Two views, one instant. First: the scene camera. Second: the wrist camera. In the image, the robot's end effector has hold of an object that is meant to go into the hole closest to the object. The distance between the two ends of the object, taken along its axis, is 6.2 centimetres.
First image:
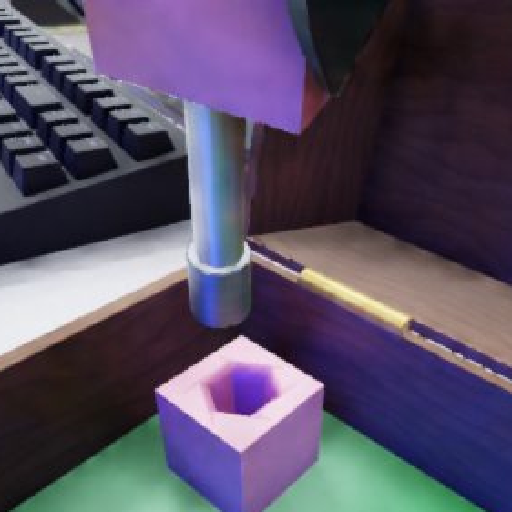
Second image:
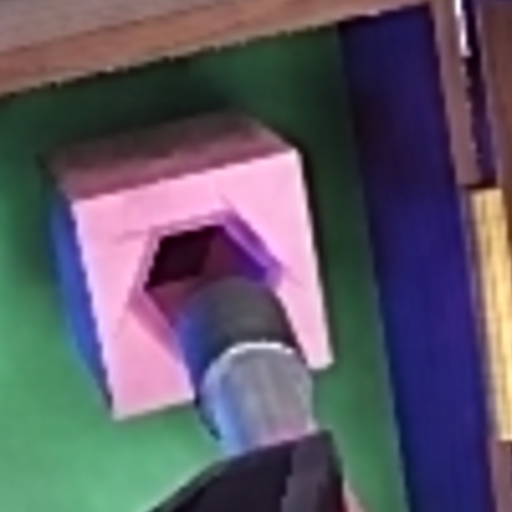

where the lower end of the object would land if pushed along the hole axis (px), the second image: [184, 269]
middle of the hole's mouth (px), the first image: [240, 387]
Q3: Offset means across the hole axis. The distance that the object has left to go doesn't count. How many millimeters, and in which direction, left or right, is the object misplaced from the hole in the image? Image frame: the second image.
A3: 2 mm, left
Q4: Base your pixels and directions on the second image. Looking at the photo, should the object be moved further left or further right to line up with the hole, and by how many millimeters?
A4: Further right, 2 mm
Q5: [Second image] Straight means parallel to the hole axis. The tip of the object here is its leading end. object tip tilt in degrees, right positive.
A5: 5
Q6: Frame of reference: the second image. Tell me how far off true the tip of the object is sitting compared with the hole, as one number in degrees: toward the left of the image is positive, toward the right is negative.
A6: -5°
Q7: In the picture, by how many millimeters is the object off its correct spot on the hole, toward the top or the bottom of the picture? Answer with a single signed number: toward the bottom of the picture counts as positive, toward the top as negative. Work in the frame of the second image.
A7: -2 mm
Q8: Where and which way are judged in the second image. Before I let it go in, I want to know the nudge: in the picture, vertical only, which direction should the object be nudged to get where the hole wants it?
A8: Down
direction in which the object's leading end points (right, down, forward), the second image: [-0.14, -0.54, 0.83]
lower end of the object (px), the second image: [232, 327]
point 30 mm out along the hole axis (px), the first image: [236, 269]
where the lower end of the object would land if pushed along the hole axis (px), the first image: [225, 386]
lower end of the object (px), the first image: [221, 307]
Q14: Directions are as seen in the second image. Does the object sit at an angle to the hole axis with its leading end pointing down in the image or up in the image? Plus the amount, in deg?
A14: up, 10°
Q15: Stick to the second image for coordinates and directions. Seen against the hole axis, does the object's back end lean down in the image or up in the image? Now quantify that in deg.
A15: down, 10°
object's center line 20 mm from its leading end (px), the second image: [268, 430]
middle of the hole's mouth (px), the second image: [205, 286]
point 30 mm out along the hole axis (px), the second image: [279, 374]
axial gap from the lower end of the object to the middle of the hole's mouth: 21 mm
